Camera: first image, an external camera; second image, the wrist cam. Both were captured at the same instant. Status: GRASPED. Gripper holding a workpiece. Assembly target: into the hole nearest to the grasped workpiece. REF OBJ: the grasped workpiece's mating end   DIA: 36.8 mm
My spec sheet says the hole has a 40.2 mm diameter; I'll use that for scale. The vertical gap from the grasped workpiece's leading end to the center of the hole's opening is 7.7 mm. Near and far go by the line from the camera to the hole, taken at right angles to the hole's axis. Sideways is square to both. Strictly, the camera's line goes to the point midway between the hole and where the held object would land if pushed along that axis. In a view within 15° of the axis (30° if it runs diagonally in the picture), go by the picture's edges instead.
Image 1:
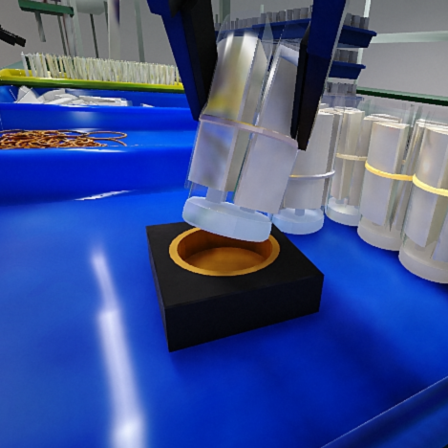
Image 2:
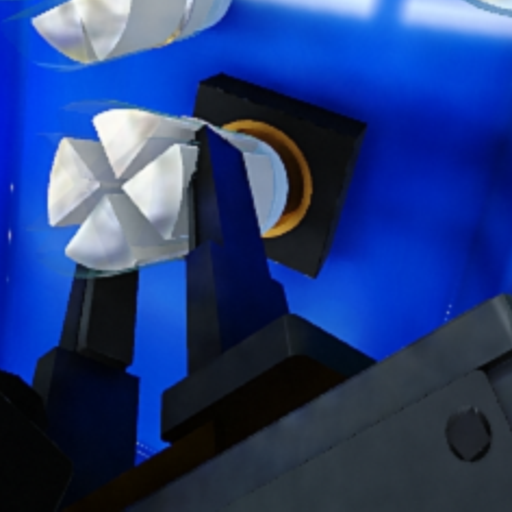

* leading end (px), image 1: [225, 229]
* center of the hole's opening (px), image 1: [226, 245]
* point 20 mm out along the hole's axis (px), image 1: [226, 202]
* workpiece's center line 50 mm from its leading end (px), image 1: [257, 111]
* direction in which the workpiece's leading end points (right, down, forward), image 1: [-0.28, 0.96, 0.10]
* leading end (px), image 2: [243, 187]
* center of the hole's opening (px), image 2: [253, 179]
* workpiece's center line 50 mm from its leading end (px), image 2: [156, 186]
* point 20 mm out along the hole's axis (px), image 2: [229, 201]
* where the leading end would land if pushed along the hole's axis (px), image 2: [252, 179]
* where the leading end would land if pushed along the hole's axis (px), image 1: [225, 245]
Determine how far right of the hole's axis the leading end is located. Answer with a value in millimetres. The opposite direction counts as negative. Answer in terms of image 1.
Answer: 0
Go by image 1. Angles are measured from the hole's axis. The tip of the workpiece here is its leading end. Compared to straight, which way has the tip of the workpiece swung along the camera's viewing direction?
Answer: Toward the camera
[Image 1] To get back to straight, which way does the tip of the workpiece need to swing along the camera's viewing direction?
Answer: Away from the camera
